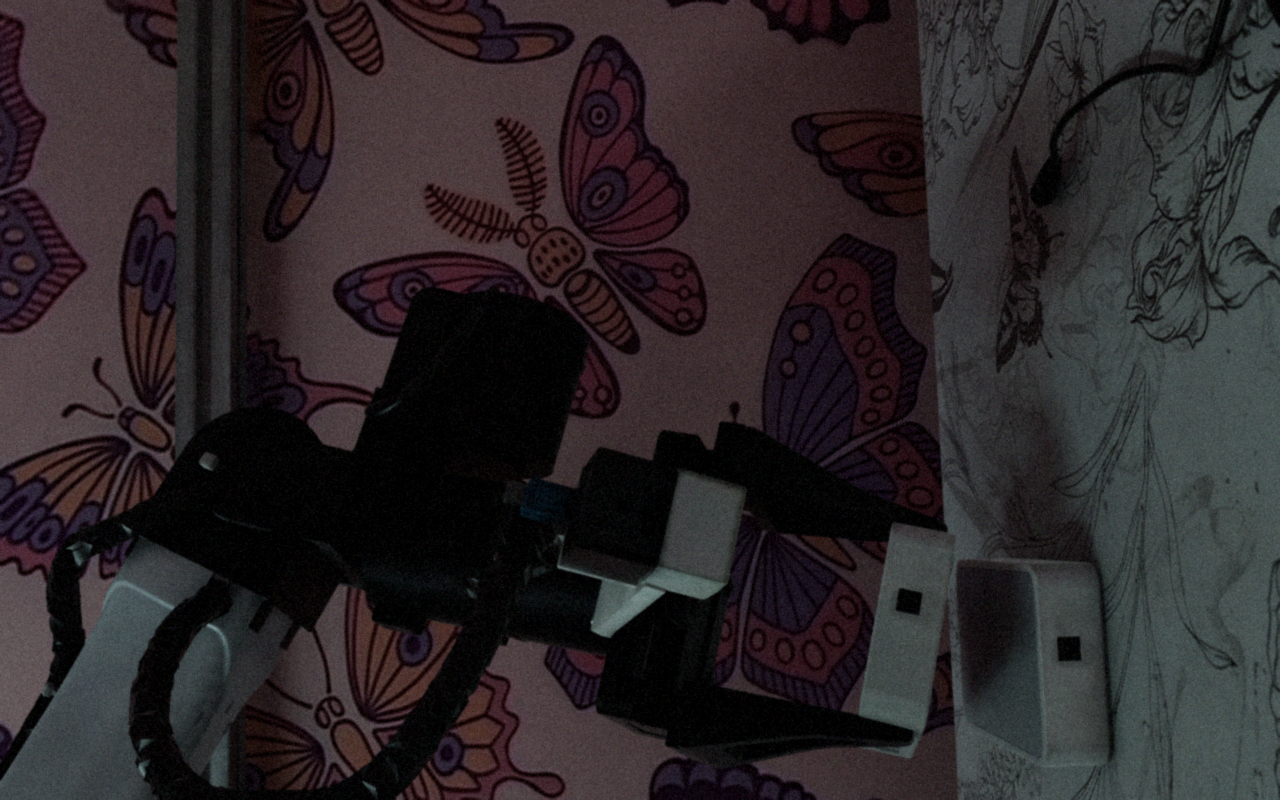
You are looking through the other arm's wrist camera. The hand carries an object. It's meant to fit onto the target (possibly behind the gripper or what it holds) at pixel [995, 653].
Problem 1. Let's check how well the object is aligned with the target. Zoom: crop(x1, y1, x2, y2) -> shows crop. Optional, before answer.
crop(780, 410, 1170, 800)
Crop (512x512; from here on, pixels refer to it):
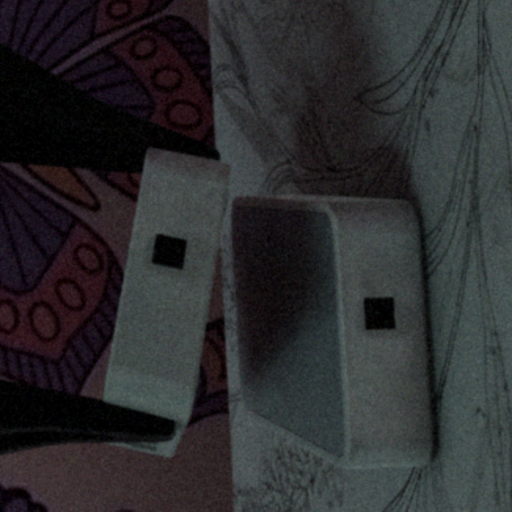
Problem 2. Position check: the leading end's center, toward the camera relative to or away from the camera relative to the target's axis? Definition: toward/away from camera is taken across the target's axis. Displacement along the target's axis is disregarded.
toward
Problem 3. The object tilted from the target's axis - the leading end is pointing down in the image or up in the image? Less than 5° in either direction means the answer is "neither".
down
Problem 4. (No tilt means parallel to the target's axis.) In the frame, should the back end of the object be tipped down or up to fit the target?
down
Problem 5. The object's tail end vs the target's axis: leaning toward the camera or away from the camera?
away
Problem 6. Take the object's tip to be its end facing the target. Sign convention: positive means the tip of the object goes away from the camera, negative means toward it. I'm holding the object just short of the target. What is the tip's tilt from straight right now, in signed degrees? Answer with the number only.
-11.9
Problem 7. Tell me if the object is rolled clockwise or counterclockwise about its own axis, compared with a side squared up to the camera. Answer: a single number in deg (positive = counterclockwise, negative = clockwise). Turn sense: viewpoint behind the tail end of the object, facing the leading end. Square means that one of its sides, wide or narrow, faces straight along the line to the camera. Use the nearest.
11.4
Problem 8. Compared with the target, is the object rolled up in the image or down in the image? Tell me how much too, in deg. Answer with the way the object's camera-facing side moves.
up, 15.2°
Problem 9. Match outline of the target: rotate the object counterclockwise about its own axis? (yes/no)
no
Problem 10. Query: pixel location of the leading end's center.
x=202, y=320
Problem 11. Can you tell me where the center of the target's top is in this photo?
x=282, y=319
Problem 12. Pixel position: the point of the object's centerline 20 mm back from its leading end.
x=130, y=305
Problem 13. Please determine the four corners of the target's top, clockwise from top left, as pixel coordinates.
x=228, y=193, x=334, y=201, x=350, y=476, x=240, y=415
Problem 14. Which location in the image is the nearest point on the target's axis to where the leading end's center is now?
x=199, y=321
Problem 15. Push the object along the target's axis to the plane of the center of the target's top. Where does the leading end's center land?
x=287, y=318
